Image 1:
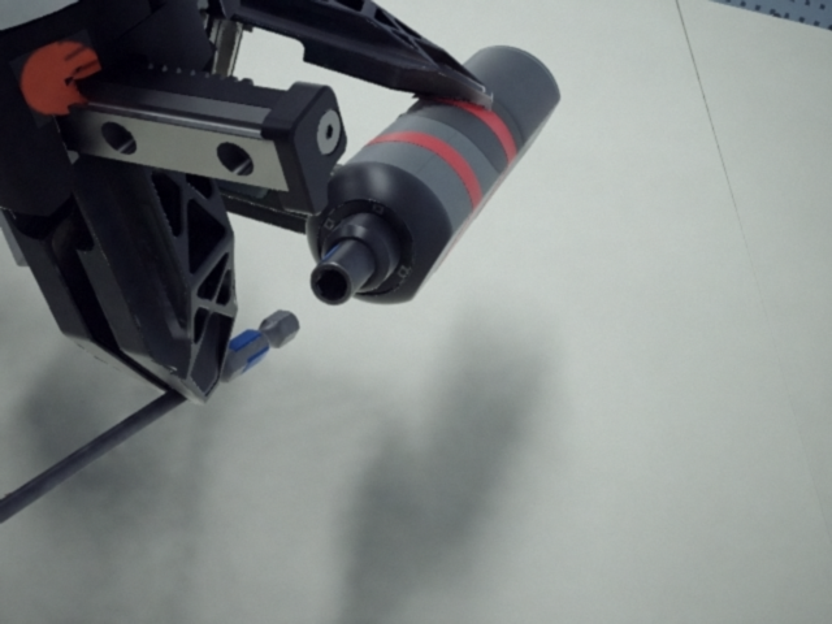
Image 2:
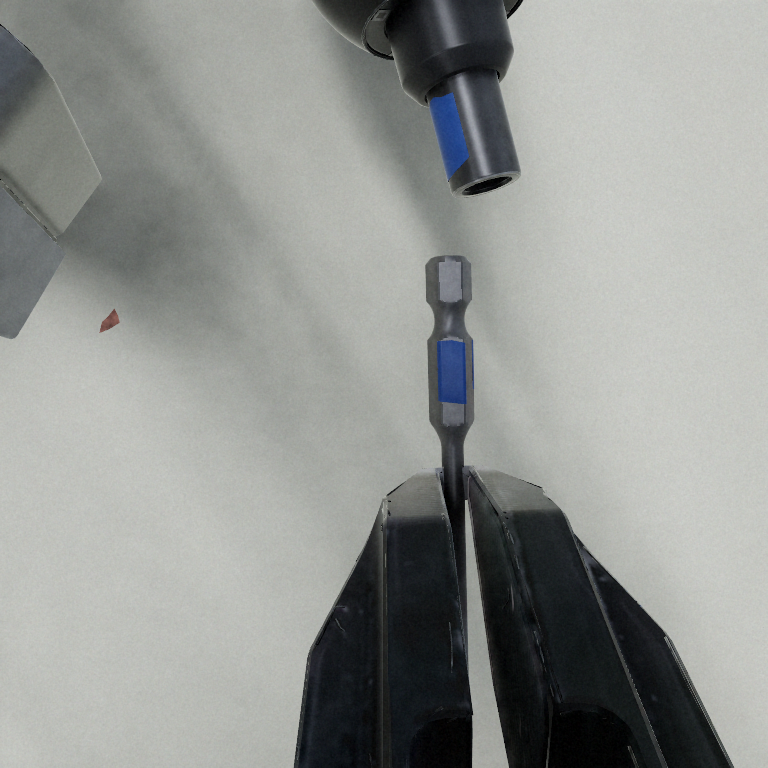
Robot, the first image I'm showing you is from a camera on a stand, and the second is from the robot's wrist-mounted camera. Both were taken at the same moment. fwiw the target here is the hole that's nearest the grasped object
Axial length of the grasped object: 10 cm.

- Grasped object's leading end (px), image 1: (289, 322)
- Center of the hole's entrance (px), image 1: (331, 284)
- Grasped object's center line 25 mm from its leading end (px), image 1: (221, 367)
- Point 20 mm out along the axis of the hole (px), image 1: (299, 318)
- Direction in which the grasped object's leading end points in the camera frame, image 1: [0.48, -0.36, 0.80]
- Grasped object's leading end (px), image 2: (447, 257)
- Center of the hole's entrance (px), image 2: (486, 186)
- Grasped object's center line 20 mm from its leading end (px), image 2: (451, 386)
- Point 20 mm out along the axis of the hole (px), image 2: (520, 321)
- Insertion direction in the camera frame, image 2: [-0.25, -0.97, -0.04]
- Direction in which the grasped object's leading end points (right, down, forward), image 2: [-0.03, -1.00, -0.08]
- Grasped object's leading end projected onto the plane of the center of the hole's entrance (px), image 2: (435, 209)
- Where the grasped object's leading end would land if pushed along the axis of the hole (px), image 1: (301, 309)
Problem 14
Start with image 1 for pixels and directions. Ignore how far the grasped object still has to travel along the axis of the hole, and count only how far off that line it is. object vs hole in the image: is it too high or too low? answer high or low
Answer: low
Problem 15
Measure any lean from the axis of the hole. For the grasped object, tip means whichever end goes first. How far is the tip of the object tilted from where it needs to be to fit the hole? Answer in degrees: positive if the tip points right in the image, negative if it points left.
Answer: +12.9°
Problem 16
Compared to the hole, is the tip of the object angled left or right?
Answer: Right.
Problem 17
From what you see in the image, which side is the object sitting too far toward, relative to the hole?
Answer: The left
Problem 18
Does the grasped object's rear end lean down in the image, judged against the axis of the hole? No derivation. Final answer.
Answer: Yes
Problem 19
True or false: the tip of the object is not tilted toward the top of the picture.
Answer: False
